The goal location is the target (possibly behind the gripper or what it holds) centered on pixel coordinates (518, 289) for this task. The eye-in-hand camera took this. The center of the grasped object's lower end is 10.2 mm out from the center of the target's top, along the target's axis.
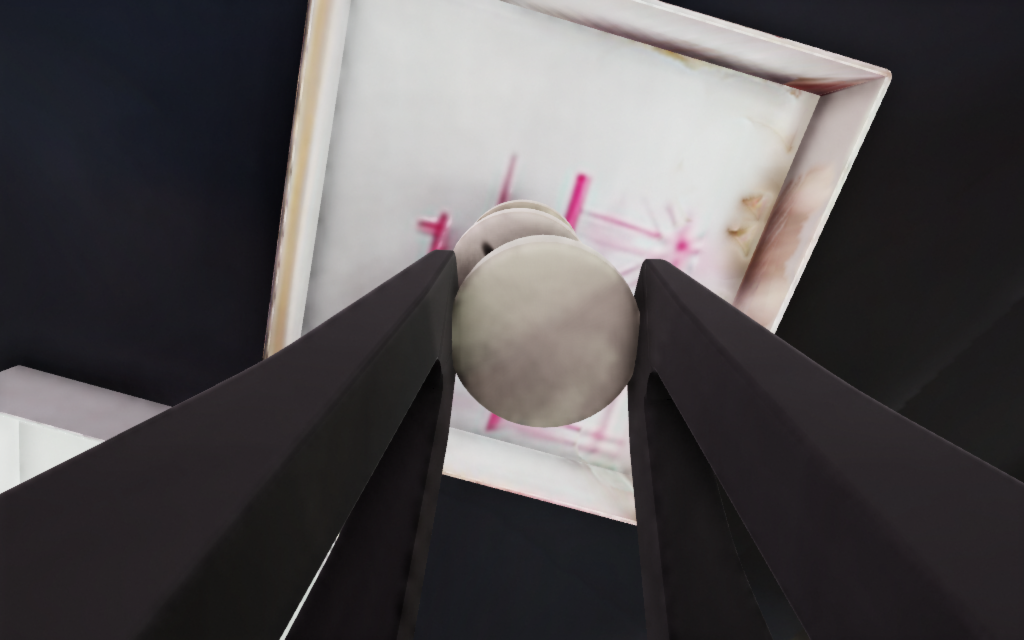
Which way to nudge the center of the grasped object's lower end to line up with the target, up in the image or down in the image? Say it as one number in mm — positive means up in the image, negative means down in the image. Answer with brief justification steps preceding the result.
Leading end at (543, 320), target at (518, 289)
Gap along the axis ≈ 10.2 mm
Pushed straight on, it lands at (542, 303)
Its miss has a component of 14.1 px down in the image
Scale that way ≈ 5.58 px/mm
Offset = 14.1 / 5.58 = 2.5 mm
Answer: 2.5
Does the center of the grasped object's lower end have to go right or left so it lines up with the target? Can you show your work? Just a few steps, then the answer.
Leading end at (543, 320), target at (518, 289)
Gap along the axis ≈ 10.2 mm
Pushed straight on, it lands at (542, 303)
Its miss has a component of 23.7 px right
Scale that way ≈ 5.75 px/mm
Offset = 23.7 / 5.75 = 4.1 mm
Answer: Left
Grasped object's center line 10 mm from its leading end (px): (543, 340)
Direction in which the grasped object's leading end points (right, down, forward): [0.06, -0.27, 0.96]
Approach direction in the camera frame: [0.05, -0.28, 0.96]
